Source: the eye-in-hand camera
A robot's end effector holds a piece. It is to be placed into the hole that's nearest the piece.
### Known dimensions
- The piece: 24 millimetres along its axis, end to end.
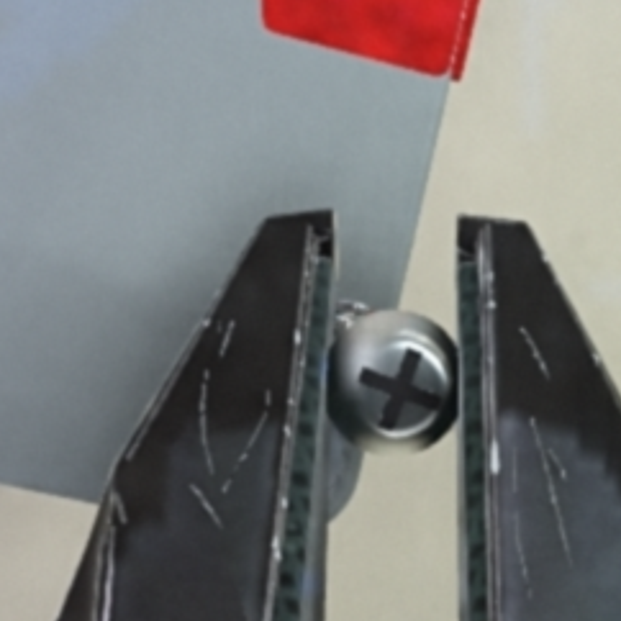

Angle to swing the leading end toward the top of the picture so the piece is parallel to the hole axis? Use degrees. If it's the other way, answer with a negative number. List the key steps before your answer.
Leading end at [343, 333]
20 mm back along its center line: [388, 378]
If it were straight, that would be at [386, 380]
The difference has a component of 1.9 px toward the top of the picture
At about 19.69 px/mm, that's 1.9 / 19.69 = 0.1 mm
Its tail end leans asin(0.1 / 20) = 0° that way
Answer: 0

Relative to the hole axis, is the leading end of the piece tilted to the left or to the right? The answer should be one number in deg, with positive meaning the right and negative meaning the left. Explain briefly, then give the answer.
Leading end at [343, 333]
20 mm back along its center line: [388, 378]
If it were straight, that would be at [386, 380]
The difference has a component of 2.9 px to the right
At about 19.52 px/mm, that's 2.9 / 19.52 = 0.1 mm
Its tail end leans asin(0.1 / 20) = 0° that way
Answer: 0

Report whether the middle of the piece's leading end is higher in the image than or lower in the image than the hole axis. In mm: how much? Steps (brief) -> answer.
Leading end at [343, 333], hole at [276, 454]
Gap along the axis ≈ 1.5 mm
Pushed straight in, it lands at [340, 330]
Its miss has a component of 122.8 px toward the top of the picture
Scale that way ≈ 16.52 px/mm
Offset = 122.8 / 16.52 = 7.4 mm
Answer: 7.4 mm higher

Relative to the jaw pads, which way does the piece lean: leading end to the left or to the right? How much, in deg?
9° left
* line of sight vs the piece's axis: 9°
